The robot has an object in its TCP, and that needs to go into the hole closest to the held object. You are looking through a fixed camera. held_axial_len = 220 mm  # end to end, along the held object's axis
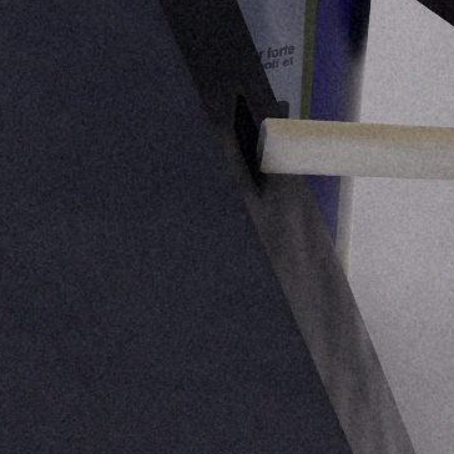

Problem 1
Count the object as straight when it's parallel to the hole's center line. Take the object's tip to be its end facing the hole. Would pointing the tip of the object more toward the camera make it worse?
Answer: Yes

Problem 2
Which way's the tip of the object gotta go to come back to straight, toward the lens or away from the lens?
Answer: Away

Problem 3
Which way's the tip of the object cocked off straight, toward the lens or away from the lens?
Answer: Toward

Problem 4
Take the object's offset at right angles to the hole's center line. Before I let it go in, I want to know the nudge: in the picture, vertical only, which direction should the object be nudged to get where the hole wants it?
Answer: Up

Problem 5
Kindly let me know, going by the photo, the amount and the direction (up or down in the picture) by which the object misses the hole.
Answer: Down, 0.8 mm

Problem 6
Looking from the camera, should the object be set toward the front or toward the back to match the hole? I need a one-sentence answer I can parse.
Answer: It should be set toward the back.

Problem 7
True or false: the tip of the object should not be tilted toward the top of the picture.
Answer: True

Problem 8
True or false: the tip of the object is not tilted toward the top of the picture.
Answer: False
